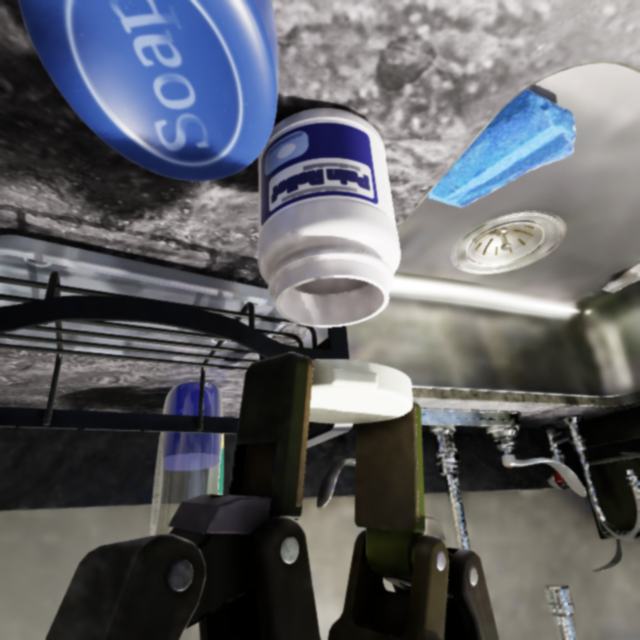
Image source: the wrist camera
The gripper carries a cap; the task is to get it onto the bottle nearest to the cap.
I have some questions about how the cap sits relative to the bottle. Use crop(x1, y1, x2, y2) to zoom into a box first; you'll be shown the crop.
crop(230, 240, 480, 490)
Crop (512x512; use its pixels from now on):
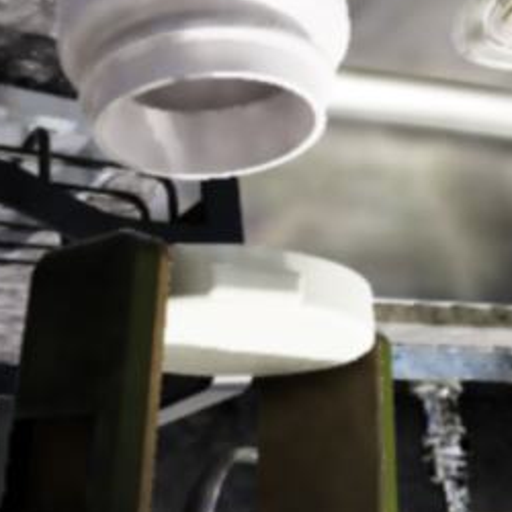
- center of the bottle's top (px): (209, 131)
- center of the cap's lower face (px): (219, 293)
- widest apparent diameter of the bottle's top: 234 px
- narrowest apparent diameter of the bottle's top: 105 px
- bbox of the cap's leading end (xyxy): [69, 242, 370, 330]
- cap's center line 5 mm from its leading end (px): (218, 327)
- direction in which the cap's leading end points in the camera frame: [0.03, -0.91, 0.41]
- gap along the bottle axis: 27 mm
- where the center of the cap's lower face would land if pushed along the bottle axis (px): (206, 124)
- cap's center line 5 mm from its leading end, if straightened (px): (221, 327)
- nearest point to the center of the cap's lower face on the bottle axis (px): (222, 298)
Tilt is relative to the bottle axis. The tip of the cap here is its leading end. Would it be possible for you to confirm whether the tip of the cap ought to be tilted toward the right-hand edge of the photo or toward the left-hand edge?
It ought to be tilted toward the left-hand edge.
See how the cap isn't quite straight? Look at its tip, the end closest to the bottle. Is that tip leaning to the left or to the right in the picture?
Right
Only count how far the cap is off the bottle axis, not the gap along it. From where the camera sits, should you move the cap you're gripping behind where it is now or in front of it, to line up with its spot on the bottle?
Behind
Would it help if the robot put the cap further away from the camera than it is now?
Yes
